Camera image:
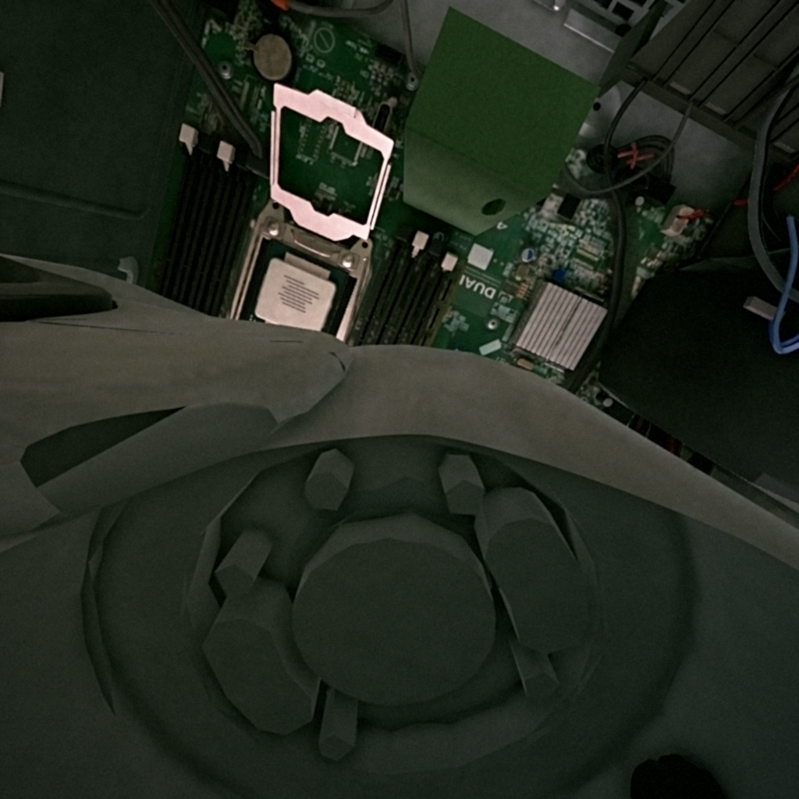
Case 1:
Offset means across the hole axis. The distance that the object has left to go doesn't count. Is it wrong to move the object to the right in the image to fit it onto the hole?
No
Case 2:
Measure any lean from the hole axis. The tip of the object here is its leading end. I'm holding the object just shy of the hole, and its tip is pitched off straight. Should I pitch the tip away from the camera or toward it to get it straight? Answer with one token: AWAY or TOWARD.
TOWARD
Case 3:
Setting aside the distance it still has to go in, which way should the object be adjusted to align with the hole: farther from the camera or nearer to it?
Nearer
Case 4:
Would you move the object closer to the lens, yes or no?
Yes
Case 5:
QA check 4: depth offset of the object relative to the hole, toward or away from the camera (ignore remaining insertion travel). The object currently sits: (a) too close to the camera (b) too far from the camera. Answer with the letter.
b
